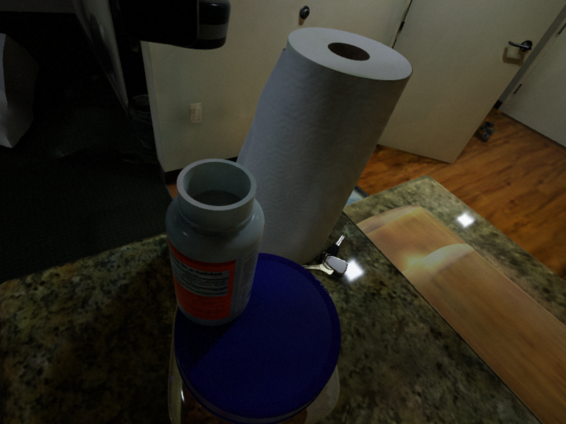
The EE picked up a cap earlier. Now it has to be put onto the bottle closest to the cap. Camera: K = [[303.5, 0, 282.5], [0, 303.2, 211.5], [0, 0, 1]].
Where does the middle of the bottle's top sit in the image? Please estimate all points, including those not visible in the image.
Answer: (217, 182)
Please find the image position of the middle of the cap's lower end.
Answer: (173, 27)
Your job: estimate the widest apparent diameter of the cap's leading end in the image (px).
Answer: 116 px
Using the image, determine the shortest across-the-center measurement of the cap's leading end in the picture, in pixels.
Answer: 33 px
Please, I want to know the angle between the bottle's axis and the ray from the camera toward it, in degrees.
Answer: 48.7°
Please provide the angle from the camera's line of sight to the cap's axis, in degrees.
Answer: 73.7°
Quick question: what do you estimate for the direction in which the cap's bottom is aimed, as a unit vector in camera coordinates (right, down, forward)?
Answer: [-0.30, 0.69, 0.66]
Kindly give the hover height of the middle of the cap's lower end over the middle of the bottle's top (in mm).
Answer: 56 mm
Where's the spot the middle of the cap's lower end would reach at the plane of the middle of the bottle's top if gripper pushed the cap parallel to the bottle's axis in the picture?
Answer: (182, 151)
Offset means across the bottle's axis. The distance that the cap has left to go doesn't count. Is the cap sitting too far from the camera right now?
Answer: Yes
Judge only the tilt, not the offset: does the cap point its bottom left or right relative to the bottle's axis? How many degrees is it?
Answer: Left, 7.7°
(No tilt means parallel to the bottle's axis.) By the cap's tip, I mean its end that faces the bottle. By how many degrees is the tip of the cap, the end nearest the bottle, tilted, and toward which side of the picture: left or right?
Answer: 7.7° to the left
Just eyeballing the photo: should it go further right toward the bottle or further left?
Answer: It should go further right.
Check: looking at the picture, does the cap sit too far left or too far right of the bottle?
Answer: Too far left
